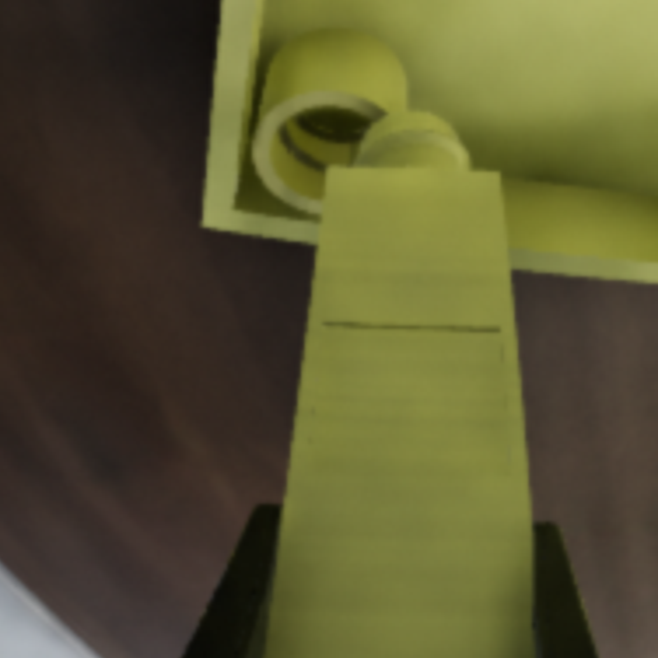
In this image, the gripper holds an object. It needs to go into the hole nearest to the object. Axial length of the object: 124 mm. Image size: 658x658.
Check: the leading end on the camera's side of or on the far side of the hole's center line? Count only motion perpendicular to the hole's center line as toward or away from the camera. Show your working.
Leading end at (410, 150), hole at (329, 155)
Gap along the axis ≈ 0.7 mm
Pushed straight in, it lands at (410, 148)
Its miss has a component of 10.2 px towards the camera
Scale that way ≈ 3.91 px/mm
Offset = 10.2 / 3.91 = 2.6 mm
Answer: camera's side
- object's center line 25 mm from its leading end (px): (409, 232)
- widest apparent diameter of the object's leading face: 102 px
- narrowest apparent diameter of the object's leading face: 80 px
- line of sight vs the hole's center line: 37°
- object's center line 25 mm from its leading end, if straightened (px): (411, 232)
